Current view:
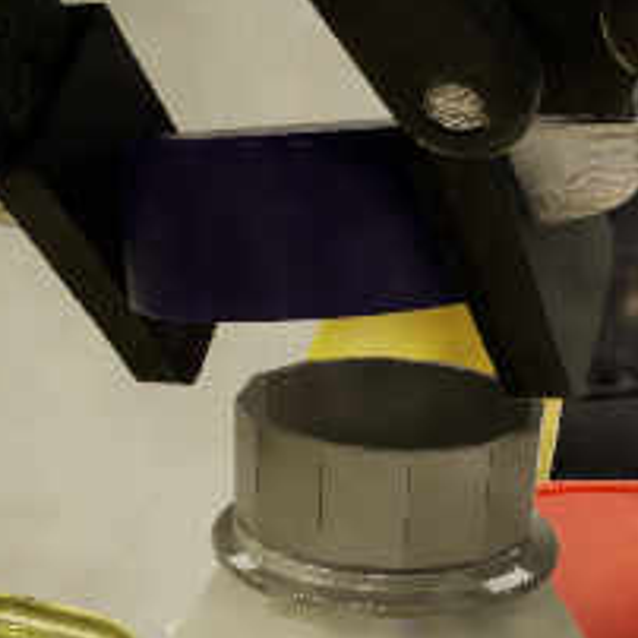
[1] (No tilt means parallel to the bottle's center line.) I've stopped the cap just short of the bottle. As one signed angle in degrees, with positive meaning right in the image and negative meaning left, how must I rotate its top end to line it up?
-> 6°
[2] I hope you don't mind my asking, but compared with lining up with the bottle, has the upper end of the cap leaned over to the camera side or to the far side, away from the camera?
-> Far side
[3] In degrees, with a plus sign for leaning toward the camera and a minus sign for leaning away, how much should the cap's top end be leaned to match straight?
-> +6°
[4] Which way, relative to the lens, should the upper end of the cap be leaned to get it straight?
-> Toward the lens
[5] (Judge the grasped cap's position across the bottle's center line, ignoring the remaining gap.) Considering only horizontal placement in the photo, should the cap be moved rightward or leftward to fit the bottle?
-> It should be moved rightward.
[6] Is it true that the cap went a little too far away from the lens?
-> No
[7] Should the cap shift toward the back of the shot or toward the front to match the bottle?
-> Toward the back
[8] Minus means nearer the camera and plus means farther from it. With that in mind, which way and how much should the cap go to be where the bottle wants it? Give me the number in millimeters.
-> +5 mm
